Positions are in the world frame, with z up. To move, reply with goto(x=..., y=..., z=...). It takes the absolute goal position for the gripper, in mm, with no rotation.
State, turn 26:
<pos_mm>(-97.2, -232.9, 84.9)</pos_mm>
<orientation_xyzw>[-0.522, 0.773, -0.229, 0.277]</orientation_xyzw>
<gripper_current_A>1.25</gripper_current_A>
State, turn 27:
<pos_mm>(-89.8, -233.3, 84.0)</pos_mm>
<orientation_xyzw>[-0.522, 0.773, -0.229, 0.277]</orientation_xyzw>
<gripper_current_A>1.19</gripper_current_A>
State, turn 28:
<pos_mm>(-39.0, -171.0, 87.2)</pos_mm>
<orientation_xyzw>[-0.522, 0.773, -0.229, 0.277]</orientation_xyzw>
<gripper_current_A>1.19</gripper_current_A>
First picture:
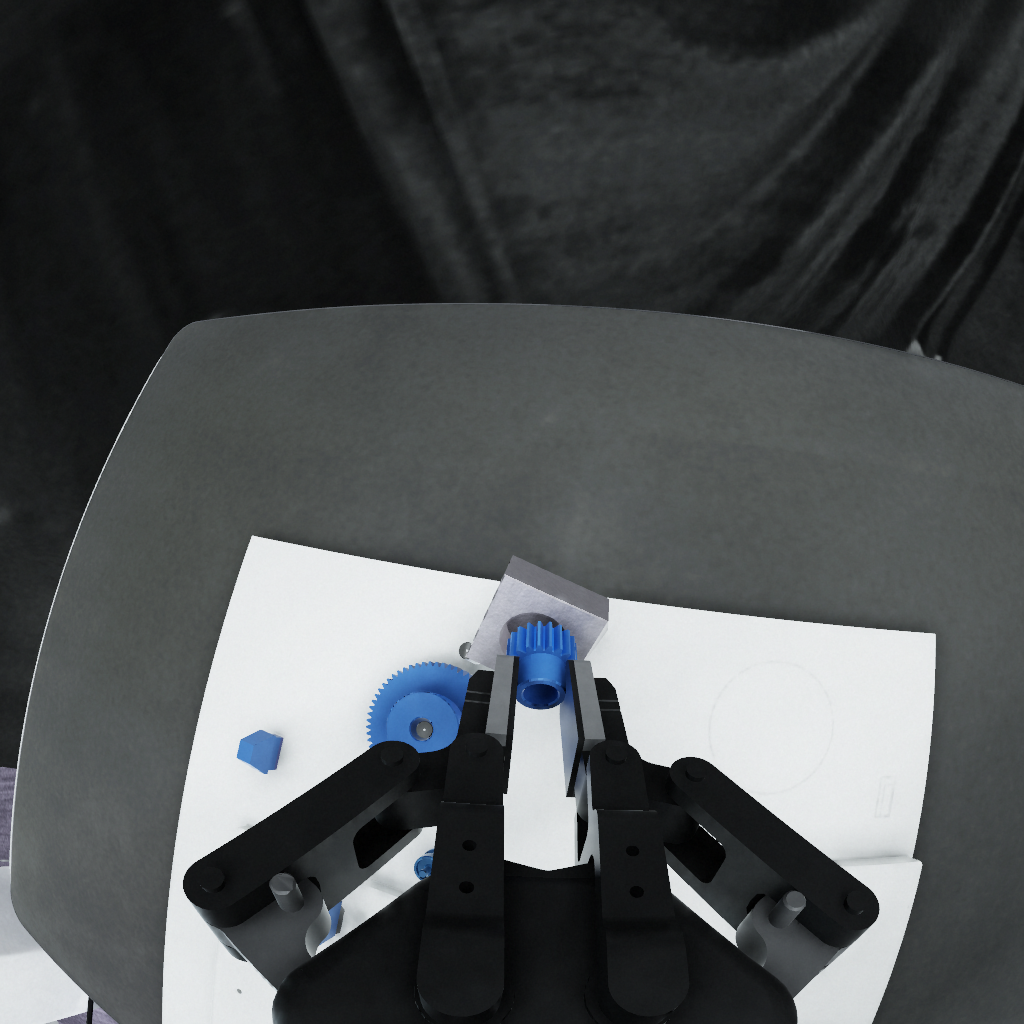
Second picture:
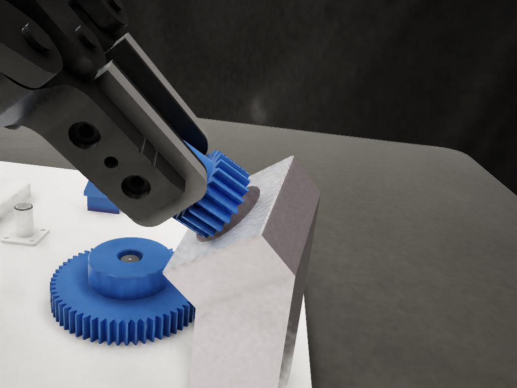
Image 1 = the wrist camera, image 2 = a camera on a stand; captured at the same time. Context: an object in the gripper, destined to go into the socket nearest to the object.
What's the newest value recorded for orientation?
[-0.522, 0.773, -0.229, 0.277]
